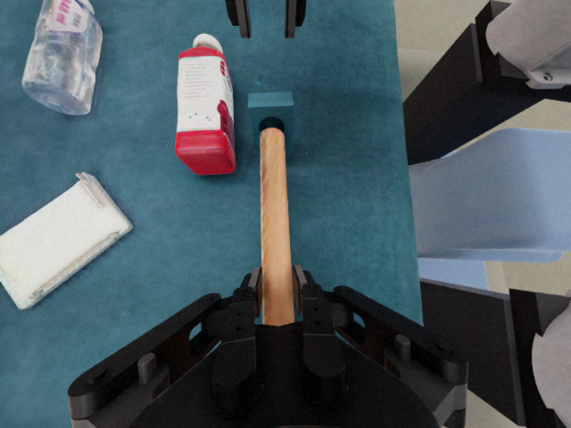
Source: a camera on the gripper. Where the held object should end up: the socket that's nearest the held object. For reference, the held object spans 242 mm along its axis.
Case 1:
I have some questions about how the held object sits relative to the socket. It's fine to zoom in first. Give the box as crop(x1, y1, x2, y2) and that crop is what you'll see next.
crop(220, 110, 360, 250)
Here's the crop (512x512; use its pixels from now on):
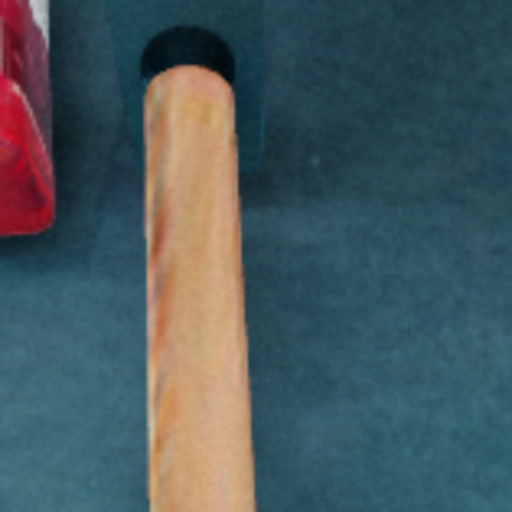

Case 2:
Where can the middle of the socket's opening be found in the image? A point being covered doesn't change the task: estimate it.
[187, 70]

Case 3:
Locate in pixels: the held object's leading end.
[189, 95]

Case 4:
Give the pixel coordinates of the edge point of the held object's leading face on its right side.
[232, 95]

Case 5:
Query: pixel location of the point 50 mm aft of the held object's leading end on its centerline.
[194, 247]

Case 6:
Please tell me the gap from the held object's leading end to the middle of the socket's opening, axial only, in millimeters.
13.4 mm

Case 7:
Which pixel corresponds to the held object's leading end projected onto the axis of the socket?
[189, 100]

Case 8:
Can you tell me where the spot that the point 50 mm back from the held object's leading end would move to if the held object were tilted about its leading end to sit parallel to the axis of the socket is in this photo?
[193, 226]

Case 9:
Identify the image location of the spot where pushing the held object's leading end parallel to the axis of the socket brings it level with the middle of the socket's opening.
[188, 65]

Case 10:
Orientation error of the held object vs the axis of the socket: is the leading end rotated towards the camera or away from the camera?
towards

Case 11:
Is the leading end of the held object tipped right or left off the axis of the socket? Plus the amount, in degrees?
0°

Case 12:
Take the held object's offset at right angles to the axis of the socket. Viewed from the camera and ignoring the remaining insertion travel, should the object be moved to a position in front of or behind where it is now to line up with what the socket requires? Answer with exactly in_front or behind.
behind
